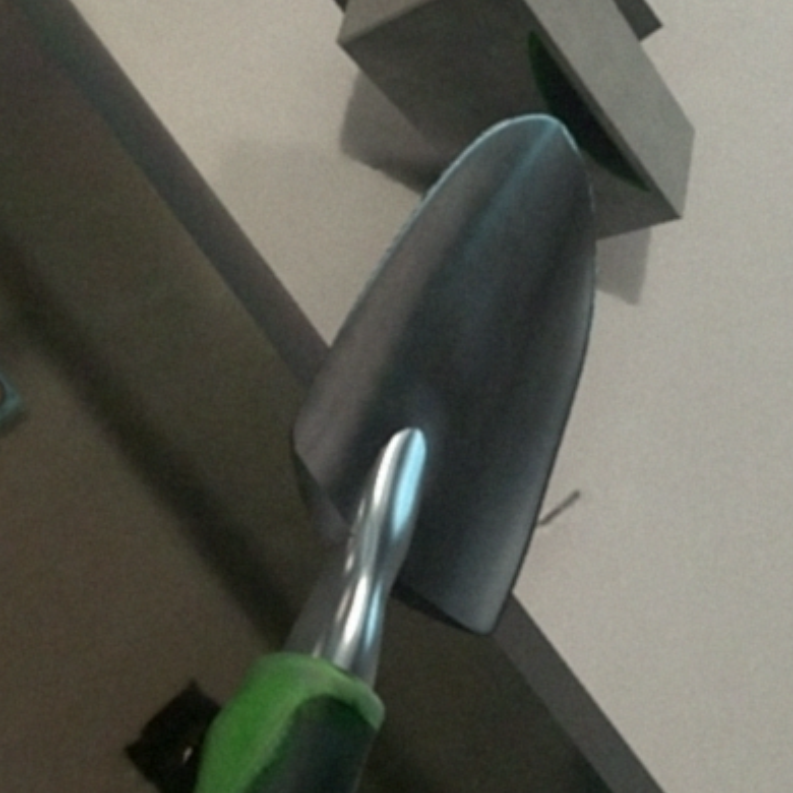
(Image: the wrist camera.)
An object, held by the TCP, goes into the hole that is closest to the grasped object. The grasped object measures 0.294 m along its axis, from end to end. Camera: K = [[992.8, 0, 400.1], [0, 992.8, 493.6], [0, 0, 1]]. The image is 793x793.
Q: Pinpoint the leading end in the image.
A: (572, 141)
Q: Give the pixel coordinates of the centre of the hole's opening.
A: (580, 123)
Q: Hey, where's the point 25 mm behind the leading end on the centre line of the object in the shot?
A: (540, 207)
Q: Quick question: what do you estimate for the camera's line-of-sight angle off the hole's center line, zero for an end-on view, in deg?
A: 48
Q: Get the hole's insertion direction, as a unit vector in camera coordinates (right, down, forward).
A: [0.21, -0.92, 0.34]
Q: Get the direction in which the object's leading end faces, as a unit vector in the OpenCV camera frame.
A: [0.40, -0.81, 0.43]
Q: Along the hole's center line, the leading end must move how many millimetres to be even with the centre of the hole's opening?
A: 8.1 mm
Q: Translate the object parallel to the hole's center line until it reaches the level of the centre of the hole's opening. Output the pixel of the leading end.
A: (577, 117)
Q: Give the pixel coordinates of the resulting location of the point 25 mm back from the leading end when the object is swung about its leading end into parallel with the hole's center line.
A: (557, 220)
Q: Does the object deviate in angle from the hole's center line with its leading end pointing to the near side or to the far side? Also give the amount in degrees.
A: 7° to the far side
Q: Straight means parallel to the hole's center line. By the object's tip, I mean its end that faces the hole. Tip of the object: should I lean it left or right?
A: Left.
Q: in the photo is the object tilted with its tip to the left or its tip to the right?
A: right
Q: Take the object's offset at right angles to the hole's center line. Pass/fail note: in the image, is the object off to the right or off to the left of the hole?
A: Off to the left
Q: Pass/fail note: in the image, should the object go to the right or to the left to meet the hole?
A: To the right
